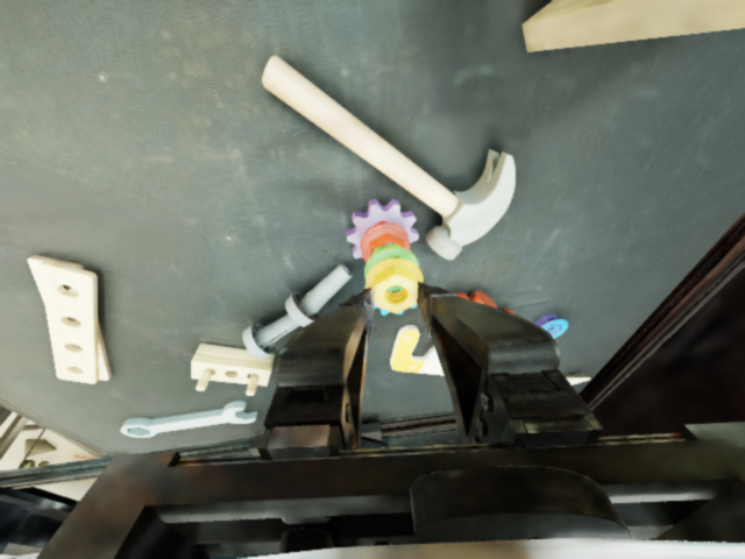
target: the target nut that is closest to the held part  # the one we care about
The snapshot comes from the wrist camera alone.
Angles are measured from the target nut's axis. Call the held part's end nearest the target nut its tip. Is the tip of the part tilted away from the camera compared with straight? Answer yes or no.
yes

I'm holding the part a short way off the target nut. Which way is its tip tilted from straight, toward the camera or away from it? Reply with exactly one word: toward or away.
away

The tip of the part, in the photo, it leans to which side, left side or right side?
right

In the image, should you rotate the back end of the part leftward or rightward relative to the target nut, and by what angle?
Rightward, 4°
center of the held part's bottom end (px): (394, 282)
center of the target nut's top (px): (391, 271)
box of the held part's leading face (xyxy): [365, 257, 423, 305]
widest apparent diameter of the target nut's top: 55 px
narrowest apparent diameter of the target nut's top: 43 px
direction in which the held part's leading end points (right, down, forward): [-0.01, -0.53, 0.85]
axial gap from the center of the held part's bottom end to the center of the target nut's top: 10.8 mm
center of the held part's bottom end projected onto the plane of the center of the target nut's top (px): (391, 272)
